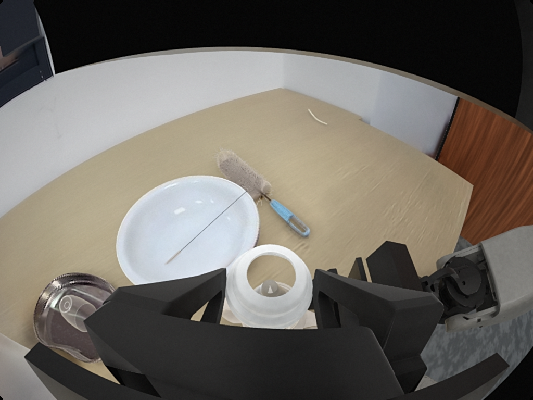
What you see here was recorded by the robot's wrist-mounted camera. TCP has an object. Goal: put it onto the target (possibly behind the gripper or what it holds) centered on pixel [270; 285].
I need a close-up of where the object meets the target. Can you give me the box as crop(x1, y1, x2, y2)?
crop(180, 220, 330, 370)
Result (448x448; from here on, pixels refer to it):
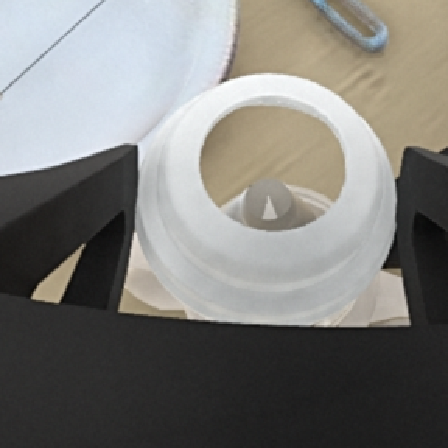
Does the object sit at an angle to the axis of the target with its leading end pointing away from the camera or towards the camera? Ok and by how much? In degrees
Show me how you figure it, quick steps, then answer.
If it were straight, the object would be seen about 24° from end-on
It's seen about 19° from end-on
Its upper end leans 24 - 19 = 5° towards the camera, so its leading end points away from the camera
=> away, 5°
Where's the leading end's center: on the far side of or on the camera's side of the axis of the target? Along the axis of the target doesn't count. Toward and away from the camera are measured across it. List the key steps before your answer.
Leading end at [265, 206], target at [268, 197]
Gap along the axis ≈ 3.7 mm
Pushed straight on, it lands at [265, 213]
Its miss has a component of 15.9 px towards the camera
Scale that way ≈ 4.39 px/mm
Offset = 15.9 / 4.39 = 3.6 mm
=> camera's side
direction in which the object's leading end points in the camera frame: [-0.05, 0.66, 0.75]
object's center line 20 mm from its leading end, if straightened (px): [264, 161]
